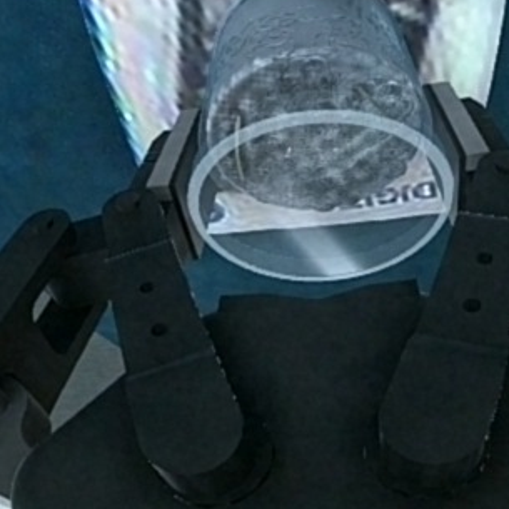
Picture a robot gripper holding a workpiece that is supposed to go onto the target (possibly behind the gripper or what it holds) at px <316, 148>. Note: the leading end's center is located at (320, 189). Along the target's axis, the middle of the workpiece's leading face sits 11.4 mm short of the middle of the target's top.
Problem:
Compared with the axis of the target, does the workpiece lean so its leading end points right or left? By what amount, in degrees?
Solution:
1.4° right

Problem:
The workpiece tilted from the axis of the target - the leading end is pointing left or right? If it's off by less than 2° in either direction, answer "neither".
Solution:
neither

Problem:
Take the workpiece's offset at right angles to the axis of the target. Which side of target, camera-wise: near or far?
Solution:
Far.

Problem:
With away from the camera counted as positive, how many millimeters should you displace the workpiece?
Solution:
-2.4 mm
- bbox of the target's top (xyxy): [197, 47, 433, 222]
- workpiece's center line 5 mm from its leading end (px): (321, 206)
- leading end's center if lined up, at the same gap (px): (319, 182)
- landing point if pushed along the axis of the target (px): (317, 155)
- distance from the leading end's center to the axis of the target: 2.4 mm
